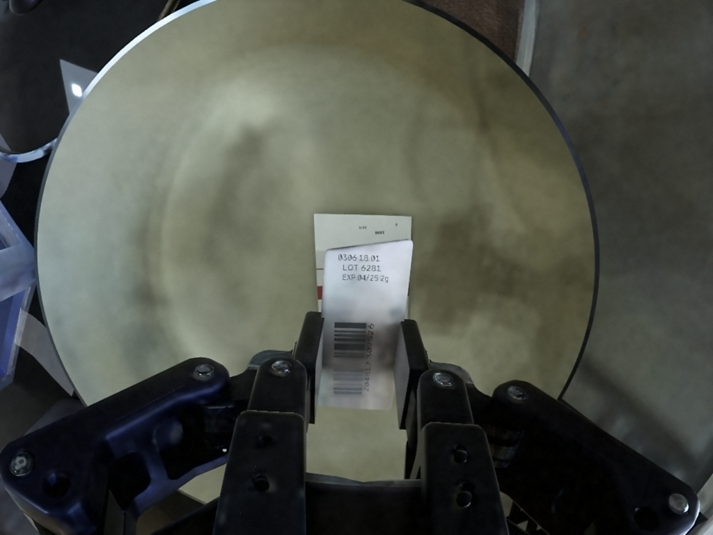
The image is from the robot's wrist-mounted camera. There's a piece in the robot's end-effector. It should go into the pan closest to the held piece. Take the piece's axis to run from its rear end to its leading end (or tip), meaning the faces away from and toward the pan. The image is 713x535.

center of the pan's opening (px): (285, 334)
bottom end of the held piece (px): (359, 333)
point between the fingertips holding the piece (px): (360, 338)
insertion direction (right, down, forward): [-0.02, -0.26, 0.97]
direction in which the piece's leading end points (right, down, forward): [-0.02, -0.35, 0.94]
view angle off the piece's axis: 31.1 degrees
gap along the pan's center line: 7.3 mm
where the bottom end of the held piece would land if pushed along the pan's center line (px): (358, 324)
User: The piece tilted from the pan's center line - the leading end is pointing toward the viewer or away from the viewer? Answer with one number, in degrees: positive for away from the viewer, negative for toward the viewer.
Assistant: -5.0
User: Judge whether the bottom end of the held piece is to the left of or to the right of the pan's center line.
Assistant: right
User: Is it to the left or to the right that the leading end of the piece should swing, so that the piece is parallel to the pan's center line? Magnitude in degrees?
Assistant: right, 1.0 degrees
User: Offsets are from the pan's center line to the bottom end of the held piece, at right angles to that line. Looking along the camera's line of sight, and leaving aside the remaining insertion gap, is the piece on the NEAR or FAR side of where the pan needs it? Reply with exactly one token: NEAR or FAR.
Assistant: NEAR
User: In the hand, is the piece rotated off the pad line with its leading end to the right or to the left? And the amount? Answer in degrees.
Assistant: Can't tell exactly from this view: somewhere between 30.0 degrees left and 1.0 degrees right. I'd look again from closer, or from another side.
